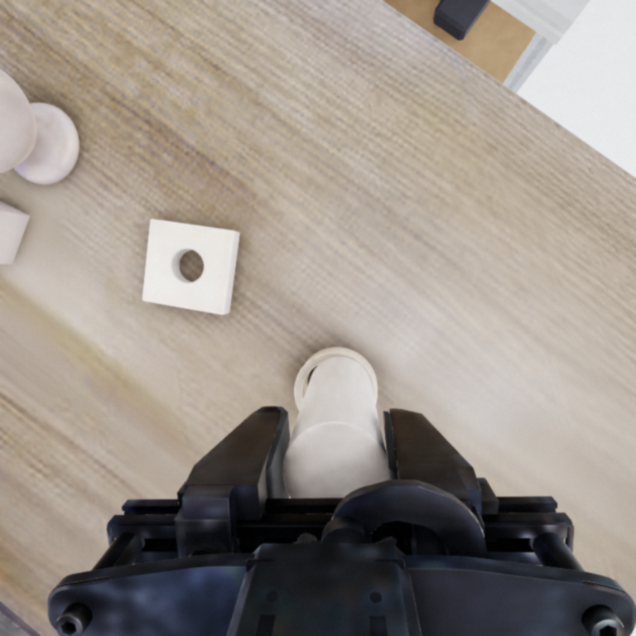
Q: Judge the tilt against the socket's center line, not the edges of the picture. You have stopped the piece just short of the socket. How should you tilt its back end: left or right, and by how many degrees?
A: Left, 4°
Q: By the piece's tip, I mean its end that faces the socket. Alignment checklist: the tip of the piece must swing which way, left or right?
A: right
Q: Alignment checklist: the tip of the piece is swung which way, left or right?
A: left
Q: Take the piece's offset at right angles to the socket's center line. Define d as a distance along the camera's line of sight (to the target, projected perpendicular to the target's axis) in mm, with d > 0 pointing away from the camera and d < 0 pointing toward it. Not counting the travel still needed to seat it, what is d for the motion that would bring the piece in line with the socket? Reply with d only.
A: 5.2
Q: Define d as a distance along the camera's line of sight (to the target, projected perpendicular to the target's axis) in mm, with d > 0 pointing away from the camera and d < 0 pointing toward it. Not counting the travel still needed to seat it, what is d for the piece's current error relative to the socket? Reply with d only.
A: -5.2
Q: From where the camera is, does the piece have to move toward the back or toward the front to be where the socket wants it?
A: back
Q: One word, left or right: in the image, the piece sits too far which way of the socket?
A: right
